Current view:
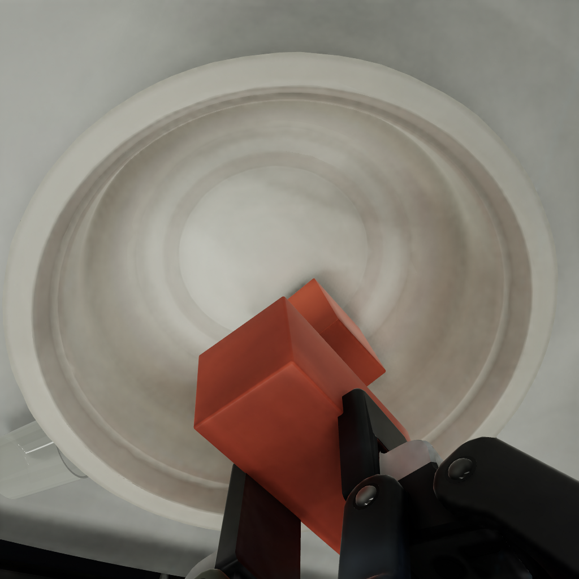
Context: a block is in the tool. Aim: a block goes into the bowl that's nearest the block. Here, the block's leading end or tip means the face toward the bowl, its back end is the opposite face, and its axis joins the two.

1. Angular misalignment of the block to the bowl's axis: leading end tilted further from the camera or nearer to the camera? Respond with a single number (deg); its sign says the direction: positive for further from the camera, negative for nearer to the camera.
-2

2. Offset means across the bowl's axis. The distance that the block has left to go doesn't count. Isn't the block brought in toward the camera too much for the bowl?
No

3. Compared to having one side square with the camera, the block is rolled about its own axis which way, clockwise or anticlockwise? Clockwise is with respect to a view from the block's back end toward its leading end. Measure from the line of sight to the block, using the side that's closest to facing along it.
Anticlockwise

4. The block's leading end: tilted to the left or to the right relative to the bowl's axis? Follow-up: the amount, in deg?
2° right

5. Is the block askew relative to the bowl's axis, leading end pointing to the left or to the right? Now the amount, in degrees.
2° right

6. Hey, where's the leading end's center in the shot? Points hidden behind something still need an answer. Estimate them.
(307, 394)

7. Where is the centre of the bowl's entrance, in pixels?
(290, 339)

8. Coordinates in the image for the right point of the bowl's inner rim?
(531, 292)

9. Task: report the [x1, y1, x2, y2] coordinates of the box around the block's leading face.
[197, 294, 407, 478]

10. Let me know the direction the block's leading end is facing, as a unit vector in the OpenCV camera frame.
[-0.07, -0.49, 0.87]

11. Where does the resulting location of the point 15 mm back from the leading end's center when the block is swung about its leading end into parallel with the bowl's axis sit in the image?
(314, 429)

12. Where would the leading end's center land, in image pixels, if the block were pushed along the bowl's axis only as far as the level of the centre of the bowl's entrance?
(303, 376)

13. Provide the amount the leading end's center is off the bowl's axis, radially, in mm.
13.5
